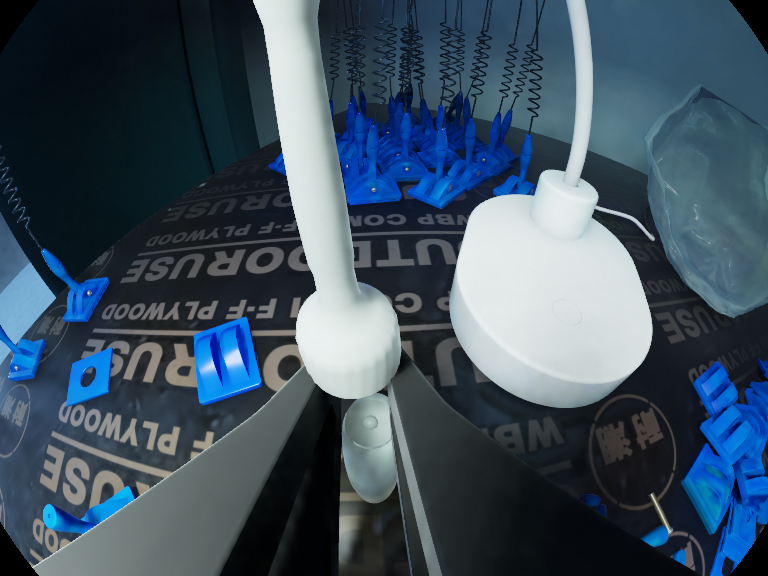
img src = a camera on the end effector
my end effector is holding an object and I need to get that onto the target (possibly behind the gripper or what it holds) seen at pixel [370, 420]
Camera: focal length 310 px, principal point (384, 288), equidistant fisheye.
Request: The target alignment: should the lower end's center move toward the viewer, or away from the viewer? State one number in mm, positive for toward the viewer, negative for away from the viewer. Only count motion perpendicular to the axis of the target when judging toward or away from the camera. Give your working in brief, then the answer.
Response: Lower end at (353, 354), target at (370, 420)
Gap along the axis ≈ 26.2 mm
Pushed straight on, it lands at (361, 406)
Its miss has a component of 15.0 px away from the viewer
Scale that way ≈ 3.55 px/mm
Offset = 15.0 / 3.55 = 4.2 mm
=> 4.2
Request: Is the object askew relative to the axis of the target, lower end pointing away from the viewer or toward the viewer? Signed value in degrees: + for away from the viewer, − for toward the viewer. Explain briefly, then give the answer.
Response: If it were straight, the object would be seen about 32° from end-on
It's seen about 28° from end-on
Its top leans 32 - 28 = 4° toward the viewer, so its lower end points away from the viewer
=> 4
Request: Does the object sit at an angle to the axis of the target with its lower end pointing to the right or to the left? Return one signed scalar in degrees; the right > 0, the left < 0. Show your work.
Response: Lower end at (353, 354)
30 mm back along its center line: (325, 232)
If it were straight, that would be at (333, 219)
The difference has a component of 8.8 px to the left
At about 8.58 px/mm, that's 8.8 / 8.58 = 1.0 mm
Its top leans asin(1.0 / 30) = 2° that way, so its lower end points to the right
=> 2
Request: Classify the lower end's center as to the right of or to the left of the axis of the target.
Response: left
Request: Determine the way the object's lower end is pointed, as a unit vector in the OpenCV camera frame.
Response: [0.02, 0.63, 0.78]
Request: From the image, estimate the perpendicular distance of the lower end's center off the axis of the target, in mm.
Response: 4.5
